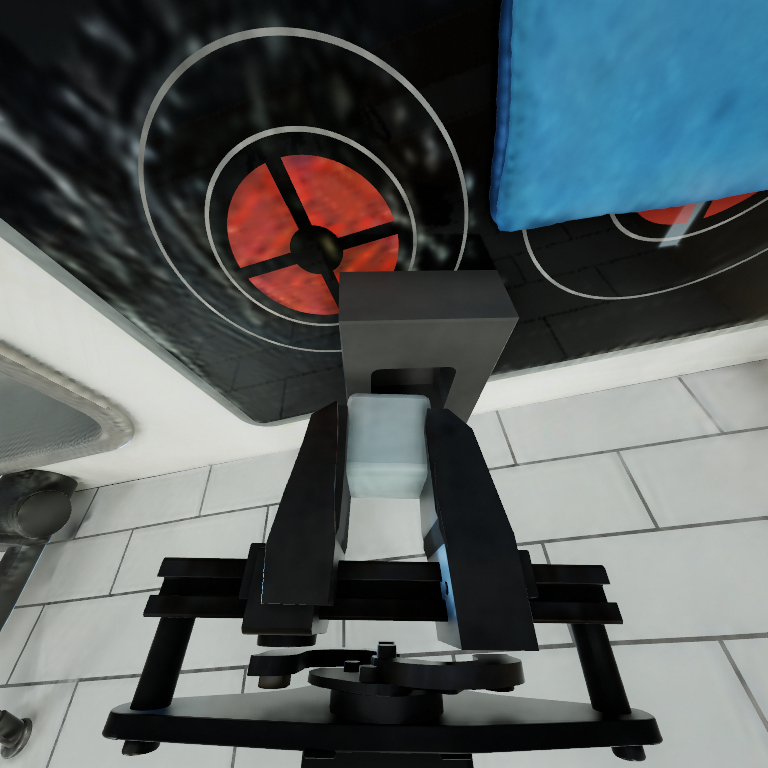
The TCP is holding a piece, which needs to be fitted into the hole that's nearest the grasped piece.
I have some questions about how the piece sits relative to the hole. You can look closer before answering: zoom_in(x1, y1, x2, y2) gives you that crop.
zoom_in(220, 240, 490, 510)
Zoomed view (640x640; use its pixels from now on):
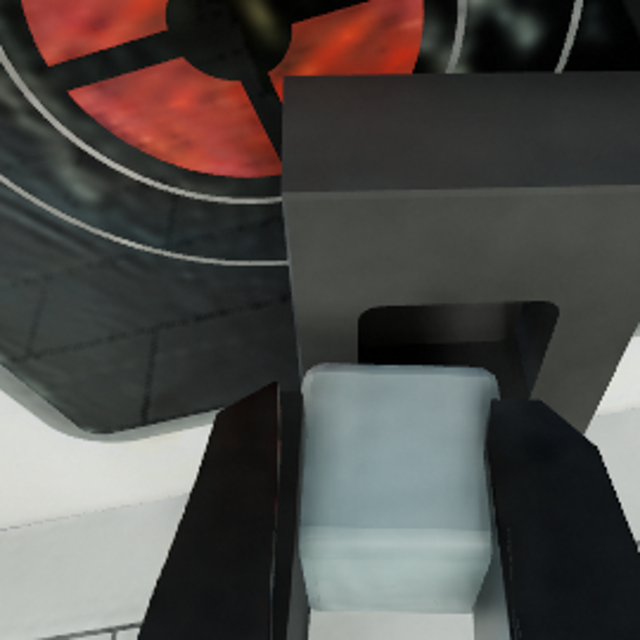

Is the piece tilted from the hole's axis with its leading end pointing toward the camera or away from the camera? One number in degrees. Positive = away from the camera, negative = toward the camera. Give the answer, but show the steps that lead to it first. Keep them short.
Leading end at (397, 408)
20 mm back along its center line: (397, 549)
If it were straight, that would be at (410, 548)
The difference has a component of 0.0 px toward the camera
At about 3.03 px/mm, that's 0.0 / 3.03 = 0.0 mm
Its rear end leans asin(0.0 / 20) = 0° that way
So: 0

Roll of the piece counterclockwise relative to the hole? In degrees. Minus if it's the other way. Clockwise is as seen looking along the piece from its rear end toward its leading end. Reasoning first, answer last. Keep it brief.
Across its leading end, its midline runs from (309, 406) to (484, 410)
Matched to the hole, that would run from (309, 405) to (484, 410)
So it's rolled about 0°
So: 0

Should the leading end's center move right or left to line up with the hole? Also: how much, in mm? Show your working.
Leading end at (397, 408), hole at (451, 362)
Gap along the axis ≈ 13.6 mm
Pushed straight in, it lands at (390, 329)
Its miss has a component of 56.5 px left
Scale that way ≈ 6.5 px/mm
Offset = 56.5 / 6.5 = 8.7 mm
So: right, 8.7 mm

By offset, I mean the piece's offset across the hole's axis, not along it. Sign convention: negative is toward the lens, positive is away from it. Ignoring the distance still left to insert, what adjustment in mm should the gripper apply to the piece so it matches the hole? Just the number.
10.7

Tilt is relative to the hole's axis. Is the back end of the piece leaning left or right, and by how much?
Left, 5°

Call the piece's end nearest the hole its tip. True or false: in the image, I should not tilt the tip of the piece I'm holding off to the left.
False
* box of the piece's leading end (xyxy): [304, 356, 497, 451]
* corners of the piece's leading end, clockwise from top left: (304, 356), (497, 361), (474, 451), (314, 447)
